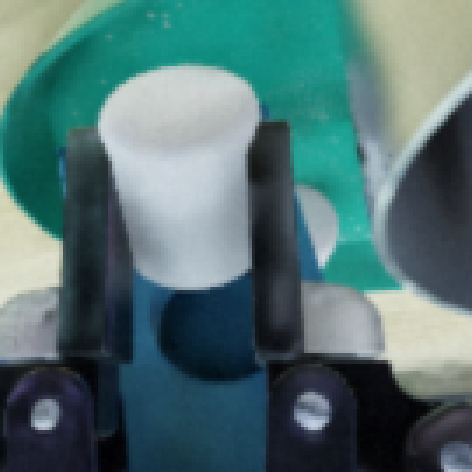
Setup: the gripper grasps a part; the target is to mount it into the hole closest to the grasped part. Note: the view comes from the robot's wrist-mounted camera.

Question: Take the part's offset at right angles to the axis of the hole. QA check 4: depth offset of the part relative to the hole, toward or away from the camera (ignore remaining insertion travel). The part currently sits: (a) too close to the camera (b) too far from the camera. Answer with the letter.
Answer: b

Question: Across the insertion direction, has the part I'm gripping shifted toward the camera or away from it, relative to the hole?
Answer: It has shifted away from the camera.

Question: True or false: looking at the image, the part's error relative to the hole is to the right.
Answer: False

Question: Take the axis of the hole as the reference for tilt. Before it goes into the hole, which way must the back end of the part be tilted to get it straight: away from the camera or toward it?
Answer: The back end must be tilted 22° toward the camera.
